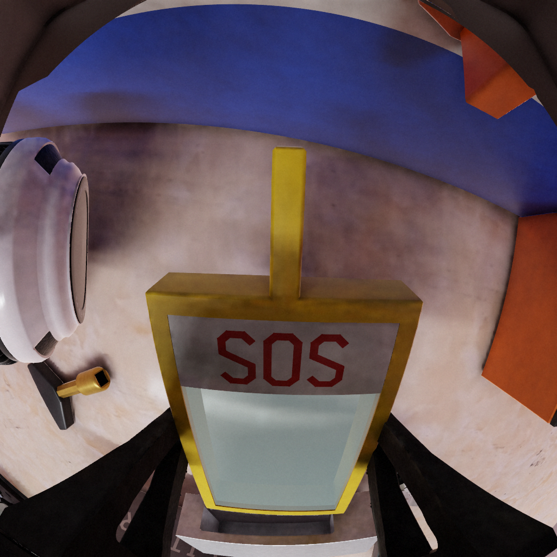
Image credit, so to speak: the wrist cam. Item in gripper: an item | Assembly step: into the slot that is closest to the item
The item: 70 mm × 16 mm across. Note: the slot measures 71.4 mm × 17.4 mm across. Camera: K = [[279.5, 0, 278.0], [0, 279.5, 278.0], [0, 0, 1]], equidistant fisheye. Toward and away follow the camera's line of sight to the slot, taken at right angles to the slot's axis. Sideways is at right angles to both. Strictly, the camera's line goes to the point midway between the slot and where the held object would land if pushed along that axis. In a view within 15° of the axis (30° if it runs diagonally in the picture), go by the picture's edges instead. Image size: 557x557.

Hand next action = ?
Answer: Tilt the item's back end 8 deg left, pivoting on its leading end. Shift the item 9.0 mm left and 4.9 mm closer to the camera. Then slide it straight in.
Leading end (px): x=275, y=502
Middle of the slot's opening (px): x=265, y=521
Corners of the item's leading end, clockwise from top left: x=210, y=483, x=341, y=488, x=344, y=513, x=205, y=508
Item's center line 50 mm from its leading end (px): x=278, y=451
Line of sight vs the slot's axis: 18 deg
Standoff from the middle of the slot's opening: 12.1 mm
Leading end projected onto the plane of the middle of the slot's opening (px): x=278, y=509
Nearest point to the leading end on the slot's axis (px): x=262, y=515
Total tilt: 8 deg
